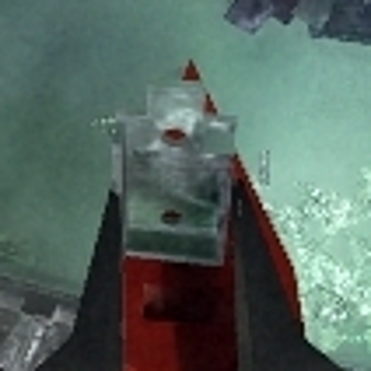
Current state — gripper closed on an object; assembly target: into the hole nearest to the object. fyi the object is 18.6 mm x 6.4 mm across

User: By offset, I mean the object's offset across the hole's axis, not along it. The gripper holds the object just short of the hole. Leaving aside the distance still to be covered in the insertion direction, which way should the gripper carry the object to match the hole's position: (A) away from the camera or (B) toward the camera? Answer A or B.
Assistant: B
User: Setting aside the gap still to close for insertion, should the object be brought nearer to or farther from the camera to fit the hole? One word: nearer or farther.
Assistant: nearer
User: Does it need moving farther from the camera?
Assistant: No.
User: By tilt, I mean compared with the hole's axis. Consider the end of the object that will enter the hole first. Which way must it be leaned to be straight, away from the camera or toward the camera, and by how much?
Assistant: Toward the camera, 10°
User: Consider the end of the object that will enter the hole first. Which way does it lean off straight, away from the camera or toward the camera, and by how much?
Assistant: Away from the camera, 10°
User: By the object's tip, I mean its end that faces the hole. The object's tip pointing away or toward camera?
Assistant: away
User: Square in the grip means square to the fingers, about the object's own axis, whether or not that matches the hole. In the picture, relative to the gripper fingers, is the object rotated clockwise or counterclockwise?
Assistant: It's rotated clockwise.
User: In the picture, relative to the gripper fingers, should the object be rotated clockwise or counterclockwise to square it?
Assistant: It should be rotated counterclockwise.
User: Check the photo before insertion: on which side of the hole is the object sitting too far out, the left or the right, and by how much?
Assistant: The left, 5.5 mm
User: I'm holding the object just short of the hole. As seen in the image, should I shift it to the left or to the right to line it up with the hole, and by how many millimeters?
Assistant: To the right, 5.5 mm
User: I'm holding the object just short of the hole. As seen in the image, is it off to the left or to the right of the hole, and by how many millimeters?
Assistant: To the left, 5.5 mm
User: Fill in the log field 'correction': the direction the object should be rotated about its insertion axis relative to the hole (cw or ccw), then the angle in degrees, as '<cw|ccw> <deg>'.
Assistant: ccw 5
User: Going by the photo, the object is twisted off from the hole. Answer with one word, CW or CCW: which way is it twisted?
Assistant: CW
